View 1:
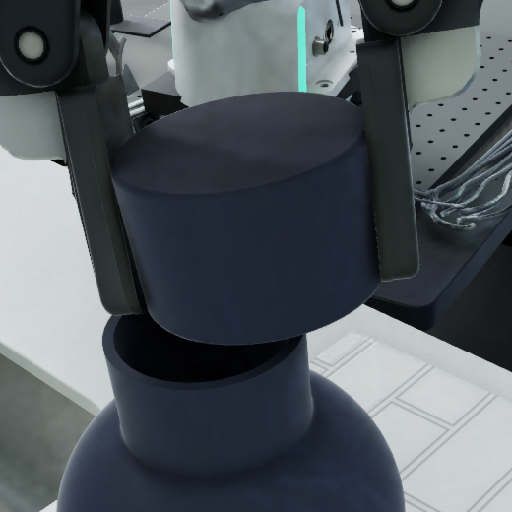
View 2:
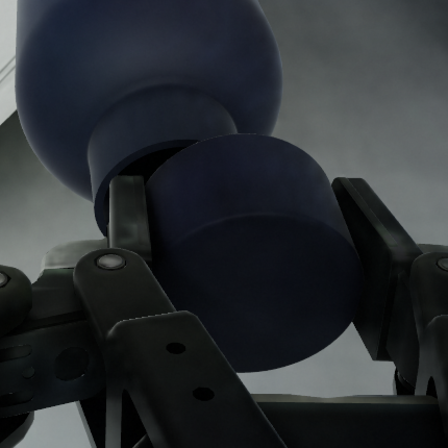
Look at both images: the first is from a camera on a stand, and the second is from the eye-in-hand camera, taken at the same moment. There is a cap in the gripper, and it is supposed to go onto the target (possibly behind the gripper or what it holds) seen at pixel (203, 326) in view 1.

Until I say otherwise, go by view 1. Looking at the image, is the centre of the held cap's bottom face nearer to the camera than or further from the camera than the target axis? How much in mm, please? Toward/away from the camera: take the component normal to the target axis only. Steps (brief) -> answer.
View 1: leading end at (265, 280), target at (203, 326)
View 2: leading end at (233, 213), target at (175, 204)
Let g be the gap along the axis, d the offset away from view 1's camera, and s the offset to the right in view 1
s ≈ 11.9 mm
In view 1 it looks 6.3 mm out along the axis: 0.82 g + 0.57 d - 0.02 s = 6.3
In view 2 it looks 4.6 mm out along the axis: 0.68 g - 0.73 d + 0.08 s = 4.6
Solving: g = 6.9 mm, d = 1.5 mm
Answer: further, 1.5 mm
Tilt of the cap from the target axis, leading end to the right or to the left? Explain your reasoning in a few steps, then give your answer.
Leading end at (265, 280)
20 mm back along its center line: (245, 174)
If it were straight, that would be at (254, 177)
The difference has a component of 8.8 px to the left
At about 6.09 px/mm, that's 8.8 / 6.09 = 1.4 mm
Its back end leans asin(1.4 / 20) = 4° that way, so its leading end points to the right
Answer: right
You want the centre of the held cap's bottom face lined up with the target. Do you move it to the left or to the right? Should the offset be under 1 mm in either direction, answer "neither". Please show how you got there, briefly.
Leading end at (265, 280), target at (203, 326)
Gap along the axis ≈ 7.0 mm
Pushed straight on, it lands at (268, 313)
Its miss has a component of 65.9 px to the right
Scale that way ≈ 5.55 px/mm
Offset = 65.9 / 5.55 = 11.9 mm
Answer: left
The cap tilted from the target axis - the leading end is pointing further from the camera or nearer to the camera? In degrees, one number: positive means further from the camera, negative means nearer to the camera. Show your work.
If it were straight, the cap would be seen about 57° from end-on
It's seen about 62° from end-on
Its back end leans 62 - 57 = 5° further from the camera, so its leading end points nearer to the camera
Answer: -5
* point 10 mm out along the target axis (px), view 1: (196, 279)
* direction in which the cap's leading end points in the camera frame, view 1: [0.15, 0.78, 0.60]
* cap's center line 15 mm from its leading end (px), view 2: (243, 260)
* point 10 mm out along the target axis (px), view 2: (181, 235)
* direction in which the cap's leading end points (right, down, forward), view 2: [0.00, -0.56, 0.83]
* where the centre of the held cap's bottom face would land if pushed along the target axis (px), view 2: (227, 192)
